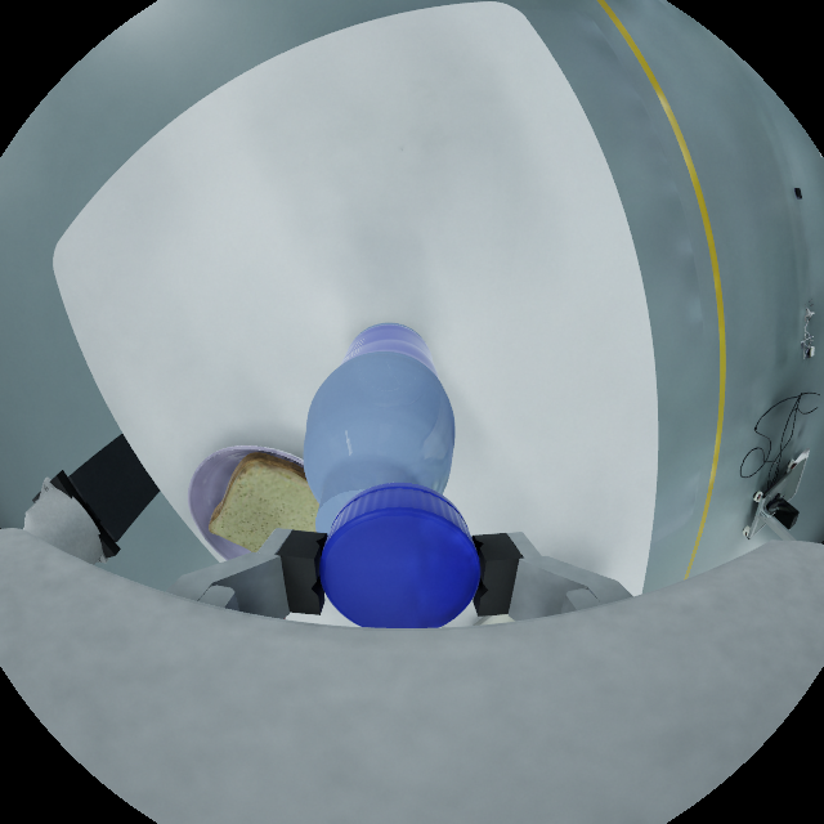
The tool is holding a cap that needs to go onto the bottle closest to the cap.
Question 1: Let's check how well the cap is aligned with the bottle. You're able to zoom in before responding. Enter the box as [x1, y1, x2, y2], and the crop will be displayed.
[220, 400, 530, 710]
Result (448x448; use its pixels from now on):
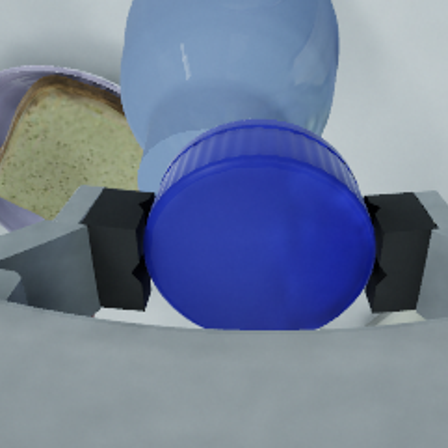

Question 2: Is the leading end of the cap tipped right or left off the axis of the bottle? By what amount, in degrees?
Right, 2°

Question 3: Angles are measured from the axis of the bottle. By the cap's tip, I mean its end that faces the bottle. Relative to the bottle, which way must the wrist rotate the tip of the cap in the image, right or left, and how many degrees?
Left, 2 degrees

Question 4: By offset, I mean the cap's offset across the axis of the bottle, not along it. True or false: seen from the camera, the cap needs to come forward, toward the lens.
False

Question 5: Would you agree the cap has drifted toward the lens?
Yes

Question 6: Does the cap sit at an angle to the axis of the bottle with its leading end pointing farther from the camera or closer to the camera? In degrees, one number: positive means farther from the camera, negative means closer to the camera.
17

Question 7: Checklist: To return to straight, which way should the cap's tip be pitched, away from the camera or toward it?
The tip should be pitched 17° toward the camera.
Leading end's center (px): (259, 212)
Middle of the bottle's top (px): (217, 193)
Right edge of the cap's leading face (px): (358, 214)
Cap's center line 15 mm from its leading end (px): (258, 253)
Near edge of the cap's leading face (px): (264, 117)
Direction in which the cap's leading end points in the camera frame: [-0.03, -0.10, 0.99]
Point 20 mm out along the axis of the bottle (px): (212, 266)
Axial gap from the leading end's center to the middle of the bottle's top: 0.74 cm
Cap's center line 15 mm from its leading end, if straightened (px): (260, 271)
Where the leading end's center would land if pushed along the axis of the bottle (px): (258, 187)
